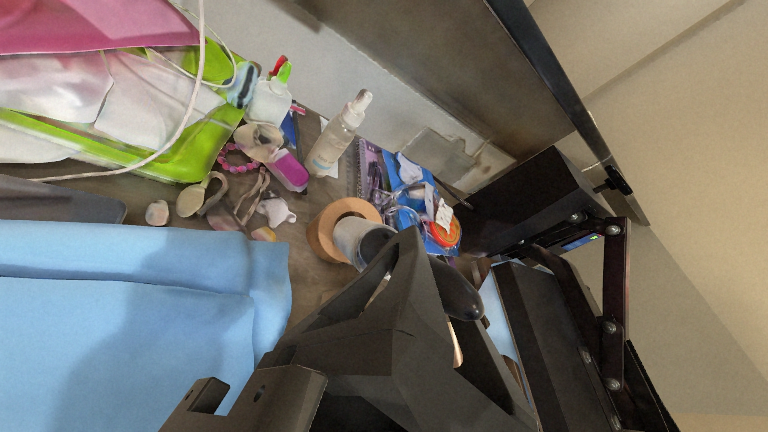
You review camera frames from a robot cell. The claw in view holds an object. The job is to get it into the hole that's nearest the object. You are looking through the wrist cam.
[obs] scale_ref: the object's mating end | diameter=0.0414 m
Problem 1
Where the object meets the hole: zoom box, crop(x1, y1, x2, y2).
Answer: crop(290, 200, 390, 300)
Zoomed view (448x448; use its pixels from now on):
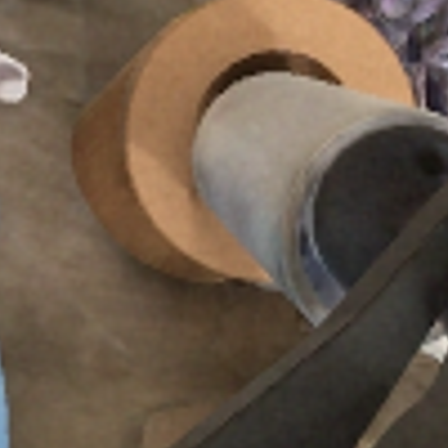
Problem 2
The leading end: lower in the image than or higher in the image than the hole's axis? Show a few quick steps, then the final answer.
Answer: Leading end at (274, 154), hole at (277, 134)
Gap along the axis ≈ 2.6 mm
Pushed straight in, it lands at (272, 153)
Its miss has a component of 18.6 px toward the bottom of the picture
Scale that way ≈ 3.98 px/mm
Offset = 18.6 / 3.98 = 4.7 mm
=> Lower
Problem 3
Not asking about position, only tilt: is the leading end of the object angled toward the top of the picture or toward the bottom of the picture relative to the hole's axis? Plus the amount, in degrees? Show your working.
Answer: Leading end at (274, 154)
50 mm back along its center line: (329, 193)
If it were straight, that would be at (315, 177)
The difference has a component of 16.6 px toward the bottom of the picture
At about 4.87 px/mm, that's 16.6 / 4.87 = 3.4 mm
Its back end leans asin(3.4 / 50) = 4° that way, so its leading end points toward the top of the picture
=> 4° up
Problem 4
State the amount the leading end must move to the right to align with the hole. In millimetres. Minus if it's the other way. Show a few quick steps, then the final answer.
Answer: Leading end at (274, 154), hole at (277, 134)
Gap along the axis ≈ 2.6 mm
Pushed straight in, it lands at (272, 153)
Its miss has a component of 5.1 px to the left
Scale that way ≈ 3.97 px/mm
Offset = 5.1 / 3.97 = 1.3 mm
=> 1.3
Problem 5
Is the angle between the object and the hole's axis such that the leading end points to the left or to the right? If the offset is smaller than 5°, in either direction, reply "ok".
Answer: ok
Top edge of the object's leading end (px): (275, 71)
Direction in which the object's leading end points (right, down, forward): [-0.35, -0.09, 0.93]
